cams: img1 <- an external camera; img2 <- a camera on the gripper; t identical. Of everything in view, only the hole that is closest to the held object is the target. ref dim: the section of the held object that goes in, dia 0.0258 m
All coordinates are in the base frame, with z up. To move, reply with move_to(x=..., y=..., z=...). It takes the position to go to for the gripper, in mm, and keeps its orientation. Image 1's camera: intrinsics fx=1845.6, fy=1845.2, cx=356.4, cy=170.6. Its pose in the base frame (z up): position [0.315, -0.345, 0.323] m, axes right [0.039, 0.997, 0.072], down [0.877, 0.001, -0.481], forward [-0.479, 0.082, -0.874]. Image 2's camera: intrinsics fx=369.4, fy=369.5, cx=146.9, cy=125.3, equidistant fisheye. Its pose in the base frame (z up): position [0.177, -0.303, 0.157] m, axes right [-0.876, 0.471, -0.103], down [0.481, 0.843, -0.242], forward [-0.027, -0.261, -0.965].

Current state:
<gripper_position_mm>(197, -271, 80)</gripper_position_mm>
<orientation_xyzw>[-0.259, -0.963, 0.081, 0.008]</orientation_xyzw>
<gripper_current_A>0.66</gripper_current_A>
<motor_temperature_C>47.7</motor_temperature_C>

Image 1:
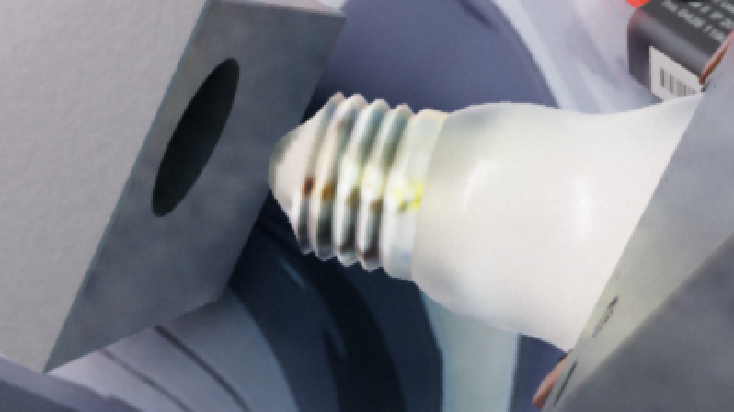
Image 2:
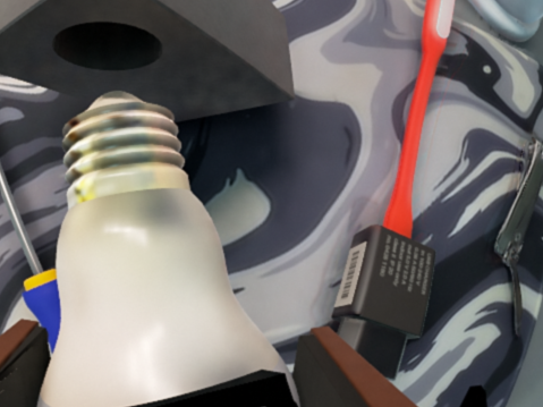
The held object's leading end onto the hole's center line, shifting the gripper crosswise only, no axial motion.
move_to(x=199, y=-272, z=80)

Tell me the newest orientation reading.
[-0.259, -0.963, 0.081, 0.008]
